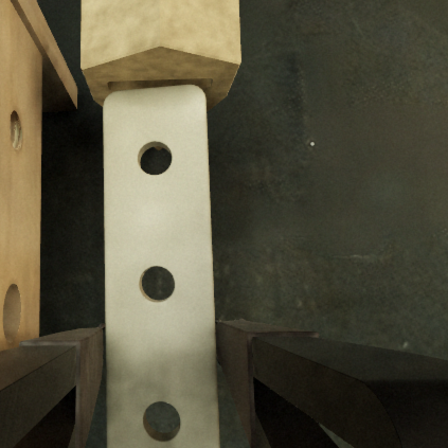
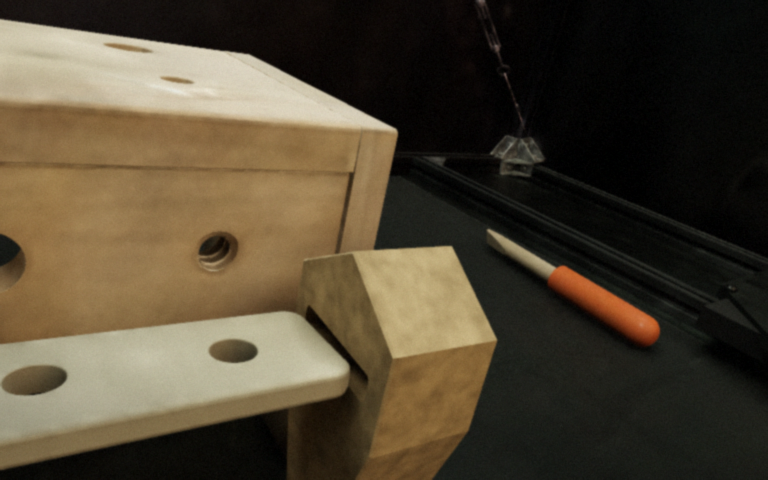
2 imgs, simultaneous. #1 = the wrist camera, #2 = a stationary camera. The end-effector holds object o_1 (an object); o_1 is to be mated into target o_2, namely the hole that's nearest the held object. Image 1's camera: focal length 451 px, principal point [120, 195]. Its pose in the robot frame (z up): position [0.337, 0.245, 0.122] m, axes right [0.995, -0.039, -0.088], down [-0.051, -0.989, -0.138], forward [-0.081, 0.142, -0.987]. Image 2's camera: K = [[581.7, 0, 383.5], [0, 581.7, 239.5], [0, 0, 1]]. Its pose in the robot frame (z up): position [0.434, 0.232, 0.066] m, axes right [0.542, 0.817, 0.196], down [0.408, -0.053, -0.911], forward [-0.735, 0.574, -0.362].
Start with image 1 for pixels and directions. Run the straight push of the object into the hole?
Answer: Not yet. Turn the object 4.9 degrees clockwise, as seen from its rear end. Shift the object 1.6 mm to the right. Then slide it straight in.

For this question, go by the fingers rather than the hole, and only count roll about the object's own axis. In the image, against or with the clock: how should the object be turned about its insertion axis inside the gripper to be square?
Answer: with the clock

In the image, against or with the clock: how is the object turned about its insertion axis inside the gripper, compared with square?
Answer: against the clock
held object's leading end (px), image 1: [154, 89]
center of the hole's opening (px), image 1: [159, 84]
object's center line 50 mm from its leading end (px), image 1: [158, 257]
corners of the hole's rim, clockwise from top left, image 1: [106, 81], [213, 78], [210, 87], [109, 90]
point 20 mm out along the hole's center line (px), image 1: [160, 149]
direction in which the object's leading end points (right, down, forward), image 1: [-0.01, -0.99, 0.14]
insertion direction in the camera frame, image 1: [0.00, -0.99, 0.14]
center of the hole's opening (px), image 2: [333, 350]
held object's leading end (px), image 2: [324, 348]
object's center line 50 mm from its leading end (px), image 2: [82, 388]
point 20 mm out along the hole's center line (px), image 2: [249, 363]
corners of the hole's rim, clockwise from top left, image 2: [307, 303], [369, 378], [363, 405], [303, 327]
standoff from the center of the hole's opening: 1.4 mm
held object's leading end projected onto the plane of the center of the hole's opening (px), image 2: [329, 348]
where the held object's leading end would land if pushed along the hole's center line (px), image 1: [154, 85]

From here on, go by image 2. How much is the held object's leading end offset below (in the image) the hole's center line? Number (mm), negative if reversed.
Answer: -0.6

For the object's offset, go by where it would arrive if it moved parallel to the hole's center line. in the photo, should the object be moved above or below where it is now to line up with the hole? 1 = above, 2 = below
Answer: 2
